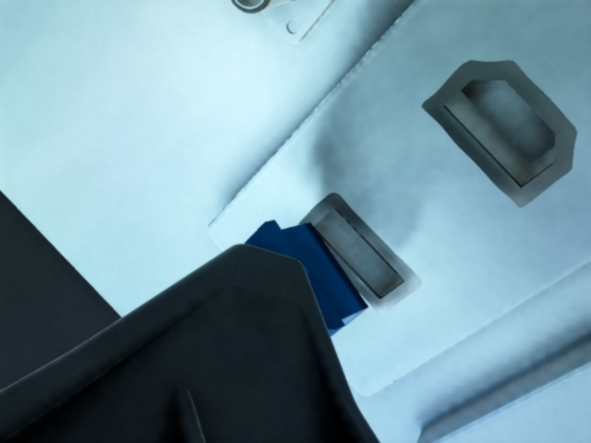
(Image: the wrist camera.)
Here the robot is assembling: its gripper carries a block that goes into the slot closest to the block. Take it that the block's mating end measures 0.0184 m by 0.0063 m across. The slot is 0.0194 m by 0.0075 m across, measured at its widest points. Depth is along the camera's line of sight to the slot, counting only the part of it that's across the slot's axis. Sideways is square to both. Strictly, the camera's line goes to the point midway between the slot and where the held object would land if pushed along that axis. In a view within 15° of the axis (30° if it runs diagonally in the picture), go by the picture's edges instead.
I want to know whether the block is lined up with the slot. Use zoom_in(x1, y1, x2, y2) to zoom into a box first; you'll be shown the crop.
zoom_in(210, 140, 430, 360)
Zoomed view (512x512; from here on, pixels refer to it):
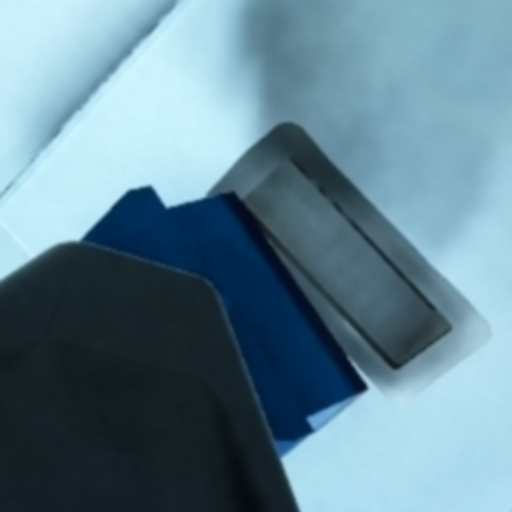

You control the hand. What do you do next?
Swing the block's rear end 18.8° to the right and 2.9° further from the camera, pivoting on its leading end. Roll it 2.6° clockwise, as seen from its rear end. Move the block 2.0 mm to the right and 0.5 mm further from the camera. Then slide it straight in.
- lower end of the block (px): (275, 310)
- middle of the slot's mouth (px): (343, 265)
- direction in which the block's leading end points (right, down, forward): [0.63, -0.15, 0.76]
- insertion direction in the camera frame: [0.42, -0.41, 0.81]
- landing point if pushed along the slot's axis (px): (327, 245)
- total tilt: 19.0°
